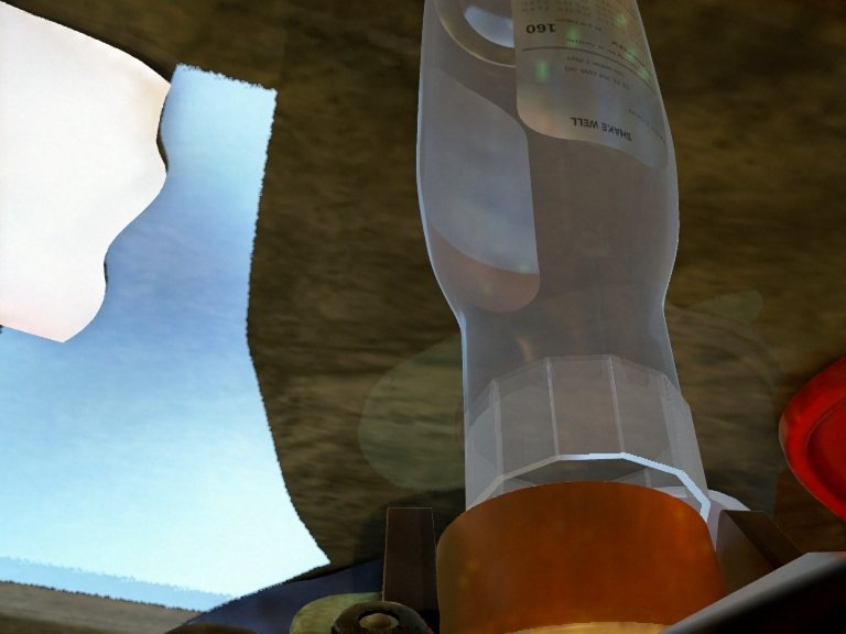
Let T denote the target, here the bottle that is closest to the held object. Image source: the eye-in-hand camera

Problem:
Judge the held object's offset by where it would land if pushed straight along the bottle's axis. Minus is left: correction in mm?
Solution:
3 mm
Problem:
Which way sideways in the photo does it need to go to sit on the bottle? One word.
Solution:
right
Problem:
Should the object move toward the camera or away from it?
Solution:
toward
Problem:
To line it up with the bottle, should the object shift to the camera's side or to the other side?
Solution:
the camera's side
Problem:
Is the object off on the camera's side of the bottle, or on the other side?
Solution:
the other side
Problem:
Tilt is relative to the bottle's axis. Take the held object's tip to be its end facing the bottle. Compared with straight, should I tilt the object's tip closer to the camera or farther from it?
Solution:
Farther from the camera.
